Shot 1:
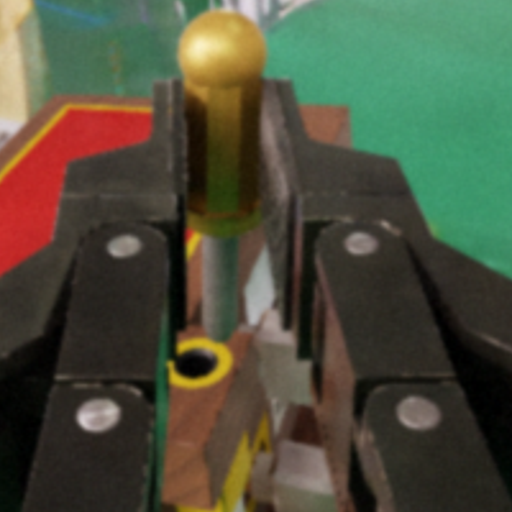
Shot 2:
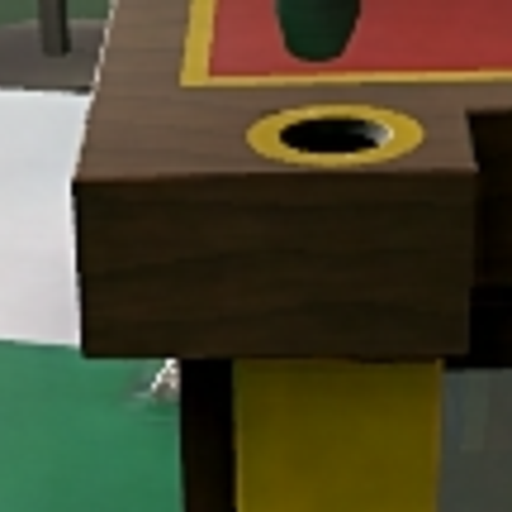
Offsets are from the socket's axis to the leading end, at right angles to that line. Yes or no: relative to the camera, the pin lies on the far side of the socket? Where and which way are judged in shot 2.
No
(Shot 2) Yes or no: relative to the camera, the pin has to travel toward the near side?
No
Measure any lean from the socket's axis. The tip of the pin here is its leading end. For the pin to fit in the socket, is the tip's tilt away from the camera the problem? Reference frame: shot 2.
Yes
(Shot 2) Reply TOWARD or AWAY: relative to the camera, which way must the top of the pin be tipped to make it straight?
AWAY
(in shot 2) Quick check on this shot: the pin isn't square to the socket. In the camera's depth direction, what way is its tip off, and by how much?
Away from the camera, 6°
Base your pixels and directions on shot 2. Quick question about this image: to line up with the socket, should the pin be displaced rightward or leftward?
It should be displaced rightward.
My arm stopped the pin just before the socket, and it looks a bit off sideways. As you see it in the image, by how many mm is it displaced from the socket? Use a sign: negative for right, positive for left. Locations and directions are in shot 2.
+1.4 mm
